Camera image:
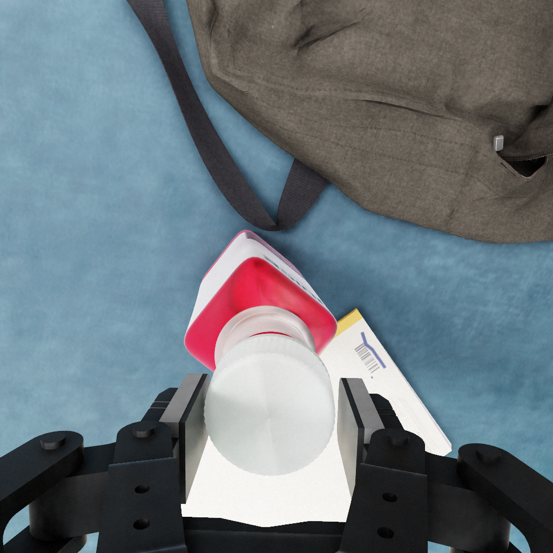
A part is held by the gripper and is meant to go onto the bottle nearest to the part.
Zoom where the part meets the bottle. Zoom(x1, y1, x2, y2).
zoom(180, 290, 370, 480)
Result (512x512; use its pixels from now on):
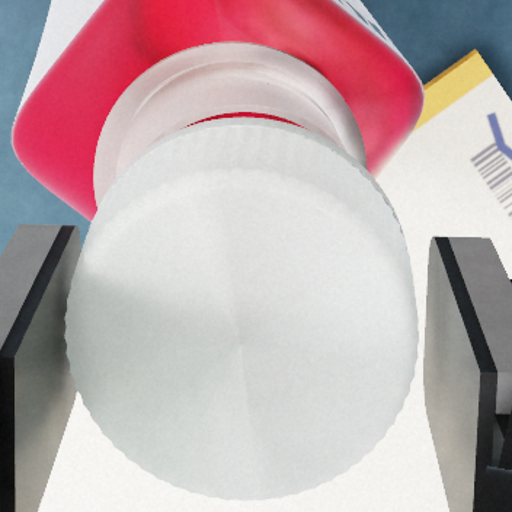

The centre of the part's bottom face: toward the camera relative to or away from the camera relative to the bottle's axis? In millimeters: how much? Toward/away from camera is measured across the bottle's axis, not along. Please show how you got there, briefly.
Leading end at [247, 273], bottle at [243, 229]
Gap along the axis ≈ 9.7 mm
Pushed straight on, it lands at [240, 241]
Its miss has a component of 11.8 px away from the camera
Scale that way ≈ 7.04 px/mm
Offset = 11.8 / 7.04 = 1.7 mm
=> 1.7 mm away

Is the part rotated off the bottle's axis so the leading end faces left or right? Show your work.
Leading end at [247, 273]
10 mm back along its center line: [244, 309]
If it were straight, that would be at [255, 309]
The difference has a component of 10.2 px left
At about 8.5 px/mm, that's 10.2 / 8.5 = 1.2 mm
Its tail end leans asin(1.2 / 10) = 7° that way, so its leading end points right
=> Right

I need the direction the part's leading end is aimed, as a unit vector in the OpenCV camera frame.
[0.02, -0.19, 0.98]

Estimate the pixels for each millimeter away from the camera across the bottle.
7.1

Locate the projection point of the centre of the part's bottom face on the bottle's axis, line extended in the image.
[250, 259]

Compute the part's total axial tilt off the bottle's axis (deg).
7
